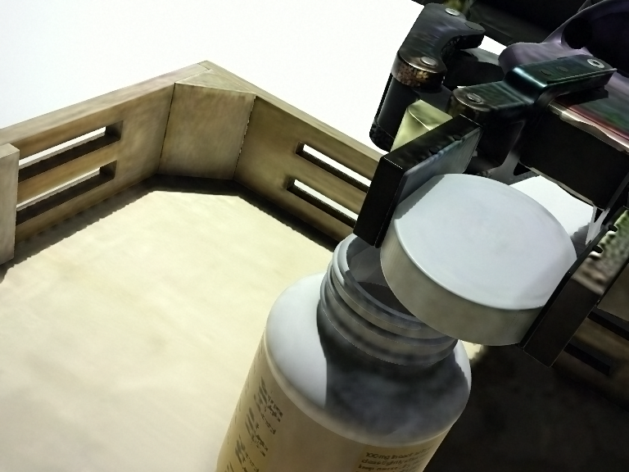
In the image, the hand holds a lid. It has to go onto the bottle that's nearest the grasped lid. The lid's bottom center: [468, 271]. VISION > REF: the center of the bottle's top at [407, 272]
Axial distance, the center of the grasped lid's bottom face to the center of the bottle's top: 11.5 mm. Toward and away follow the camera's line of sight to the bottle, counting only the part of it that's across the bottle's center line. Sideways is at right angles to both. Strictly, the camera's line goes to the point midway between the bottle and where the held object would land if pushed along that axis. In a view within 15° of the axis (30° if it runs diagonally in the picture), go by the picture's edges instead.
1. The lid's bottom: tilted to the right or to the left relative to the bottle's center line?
right
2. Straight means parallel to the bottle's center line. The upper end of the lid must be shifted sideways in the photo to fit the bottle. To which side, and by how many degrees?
Right, 3°
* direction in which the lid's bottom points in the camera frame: [-0.17, 0.69, 0.70]
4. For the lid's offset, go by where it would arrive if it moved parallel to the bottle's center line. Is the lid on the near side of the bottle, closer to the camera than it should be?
Yes
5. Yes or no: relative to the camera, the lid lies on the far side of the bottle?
No
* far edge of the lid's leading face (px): [491, 220]
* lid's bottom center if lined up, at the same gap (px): [425, 236]
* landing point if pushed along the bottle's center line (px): [447, 308]
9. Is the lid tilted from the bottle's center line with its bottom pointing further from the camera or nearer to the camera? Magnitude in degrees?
further, 11°
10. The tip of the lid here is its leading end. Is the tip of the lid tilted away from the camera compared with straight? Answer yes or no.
yes
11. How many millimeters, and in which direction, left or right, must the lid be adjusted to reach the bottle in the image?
12.0 mm, left
